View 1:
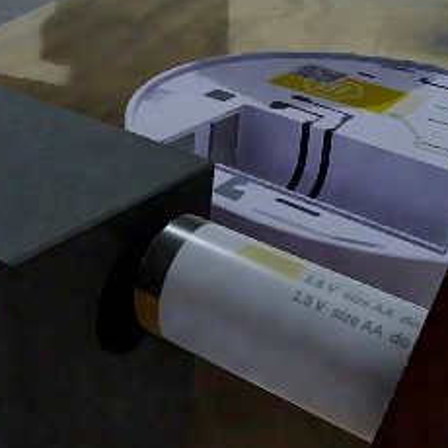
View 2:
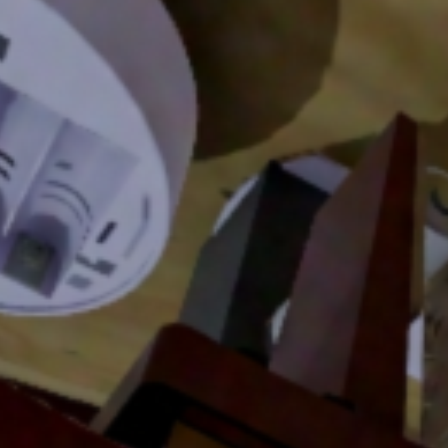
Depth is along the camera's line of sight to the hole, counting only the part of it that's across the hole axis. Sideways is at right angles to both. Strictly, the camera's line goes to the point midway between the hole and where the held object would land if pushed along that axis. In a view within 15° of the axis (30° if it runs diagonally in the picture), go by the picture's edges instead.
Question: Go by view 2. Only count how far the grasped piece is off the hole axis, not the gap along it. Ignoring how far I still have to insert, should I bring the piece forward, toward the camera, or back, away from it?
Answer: I should bring it back.
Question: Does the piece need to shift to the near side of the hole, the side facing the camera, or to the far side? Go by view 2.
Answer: far
